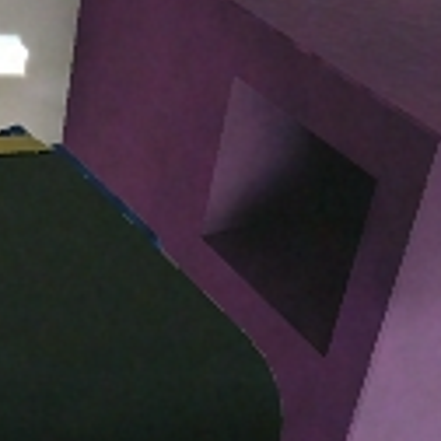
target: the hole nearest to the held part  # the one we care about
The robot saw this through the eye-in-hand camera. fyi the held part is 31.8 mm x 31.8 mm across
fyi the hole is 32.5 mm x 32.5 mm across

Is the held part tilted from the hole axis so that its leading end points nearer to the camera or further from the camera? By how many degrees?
further, 1°
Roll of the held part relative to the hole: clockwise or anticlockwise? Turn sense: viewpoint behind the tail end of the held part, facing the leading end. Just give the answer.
clockwise
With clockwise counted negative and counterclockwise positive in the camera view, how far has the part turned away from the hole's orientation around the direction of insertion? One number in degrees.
-5°
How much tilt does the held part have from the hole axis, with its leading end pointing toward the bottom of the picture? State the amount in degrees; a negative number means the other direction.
-10
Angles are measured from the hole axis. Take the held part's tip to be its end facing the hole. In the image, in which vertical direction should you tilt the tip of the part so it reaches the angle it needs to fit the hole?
Down
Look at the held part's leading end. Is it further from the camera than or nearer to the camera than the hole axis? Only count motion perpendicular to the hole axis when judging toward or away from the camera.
further
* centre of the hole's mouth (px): [278, 212]
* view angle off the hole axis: 52°
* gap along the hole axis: 0.030 m
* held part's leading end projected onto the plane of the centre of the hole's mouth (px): [259, 215]
